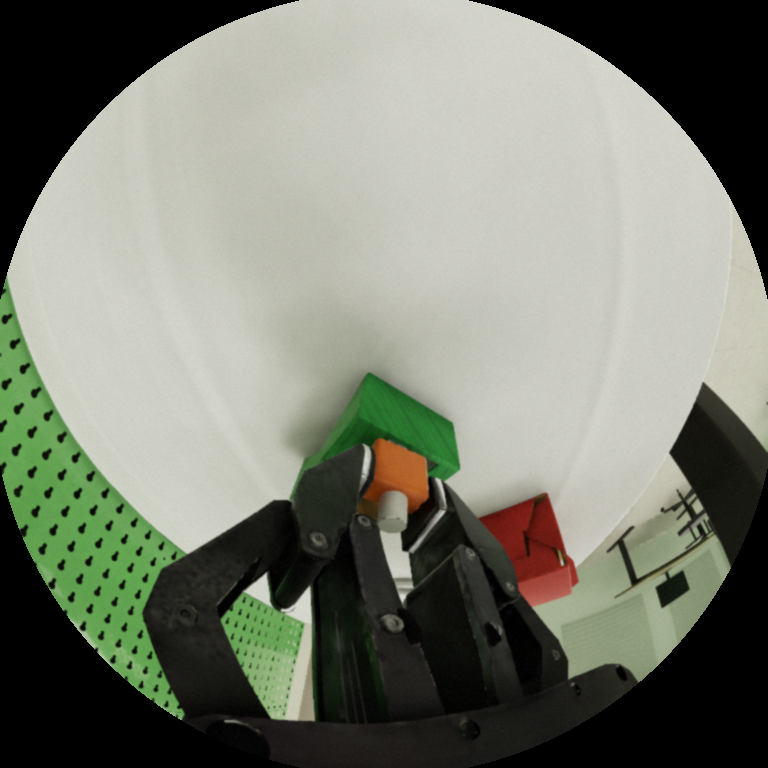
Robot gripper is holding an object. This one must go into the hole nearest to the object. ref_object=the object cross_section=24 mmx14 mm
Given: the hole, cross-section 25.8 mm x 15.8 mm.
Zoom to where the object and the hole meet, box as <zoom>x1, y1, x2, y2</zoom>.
<zoom>290, 350, 520, 580</zoom>
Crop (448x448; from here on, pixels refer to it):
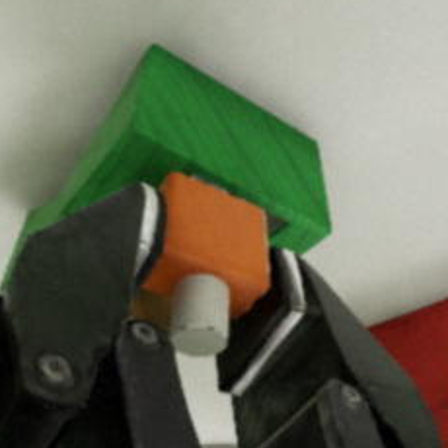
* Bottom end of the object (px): x=206, y=206
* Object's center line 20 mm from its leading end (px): x=202, y=274
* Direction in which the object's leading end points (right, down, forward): [0.07, -0.44, 0.90]
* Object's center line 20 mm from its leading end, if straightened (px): x=201, y=281
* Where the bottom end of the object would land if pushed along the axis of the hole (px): x=207, y=196
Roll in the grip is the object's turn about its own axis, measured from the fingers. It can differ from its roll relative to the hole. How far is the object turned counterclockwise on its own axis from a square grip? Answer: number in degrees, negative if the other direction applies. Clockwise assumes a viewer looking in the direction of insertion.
3
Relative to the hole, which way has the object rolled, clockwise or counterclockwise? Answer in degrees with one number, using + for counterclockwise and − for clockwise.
7
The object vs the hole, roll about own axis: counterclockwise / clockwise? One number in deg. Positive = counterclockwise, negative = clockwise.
7
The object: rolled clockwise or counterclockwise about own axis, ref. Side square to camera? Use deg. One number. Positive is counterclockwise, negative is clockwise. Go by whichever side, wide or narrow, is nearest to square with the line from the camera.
-26
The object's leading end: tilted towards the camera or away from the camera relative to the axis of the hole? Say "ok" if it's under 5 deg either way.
Away
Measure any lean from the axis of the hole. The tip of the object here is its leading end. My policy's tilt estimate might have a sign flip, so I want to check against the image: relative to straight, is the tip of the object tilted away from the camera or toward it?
The tip is tilted away from the camera.
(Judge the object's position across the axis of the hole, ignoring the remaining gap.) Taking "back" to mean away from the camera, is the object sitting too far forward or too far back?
too far forward
